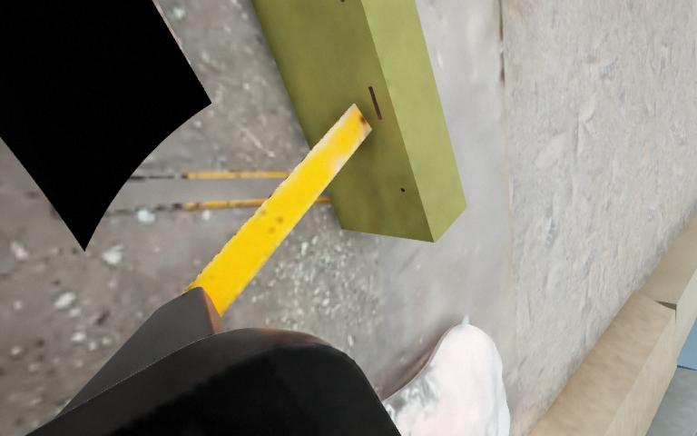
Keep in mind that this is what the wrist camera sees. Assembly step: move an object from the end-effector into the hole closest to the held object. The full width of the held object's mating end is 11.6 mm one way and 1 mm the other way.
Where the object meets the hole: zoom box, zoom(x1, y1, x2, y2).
zoom(260, 30, 400, 170)
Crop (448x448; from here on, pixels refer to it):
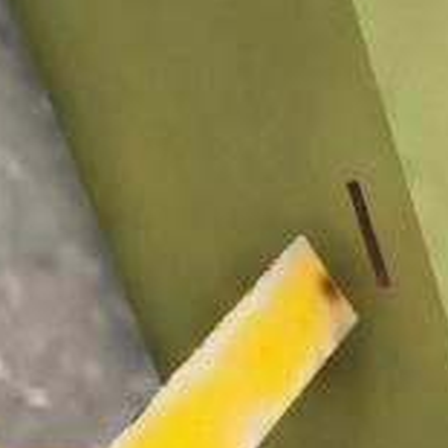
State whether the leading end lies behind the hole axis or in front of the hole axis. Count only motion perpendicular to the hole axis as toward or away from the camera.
behind
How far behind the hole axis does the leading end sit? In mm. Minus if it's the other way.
5.9
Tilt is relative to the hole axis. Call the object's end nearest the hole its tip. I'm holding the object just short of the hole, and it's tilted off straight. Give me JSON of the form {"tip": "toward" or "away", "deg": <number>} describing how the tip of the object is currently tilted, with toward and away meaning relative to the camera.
{"tip": "away", "deg": 8}
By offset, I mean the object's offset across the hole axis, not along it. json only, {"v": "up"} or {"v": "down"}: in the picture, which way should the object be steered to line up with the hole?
{"v": "up"}
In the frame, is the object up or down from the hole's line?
It's down from the line in the frame.
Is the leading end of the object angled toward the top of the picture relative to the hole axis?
yes
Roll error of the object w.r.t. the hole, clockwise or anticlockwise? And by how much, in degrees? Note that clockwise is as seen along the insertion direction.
14° anticlockwise
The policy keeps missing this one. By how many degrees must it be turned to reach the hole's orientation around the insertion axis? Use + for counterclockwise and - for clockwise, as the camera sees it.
-14°
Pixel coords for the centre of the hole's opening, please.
[368, 235]
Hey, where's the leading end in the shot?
[328, 277]
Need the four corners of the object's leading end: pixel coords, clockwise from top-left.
[297, 236], [303, 233], [359, 318], [353, 321]
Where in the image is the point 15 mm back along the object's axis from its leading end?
[269, 349]
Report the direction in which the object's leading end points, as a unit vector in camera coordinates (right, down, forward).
[0.43, -0.63, 0.64]
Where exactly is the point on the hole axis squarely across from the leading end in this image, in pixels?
[353, 246]
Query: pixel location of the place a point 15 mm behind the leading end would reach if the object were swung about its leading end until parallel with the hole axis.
[244, 338]
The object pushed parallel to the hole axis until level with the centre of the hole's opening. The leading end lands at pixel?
[344, 267]
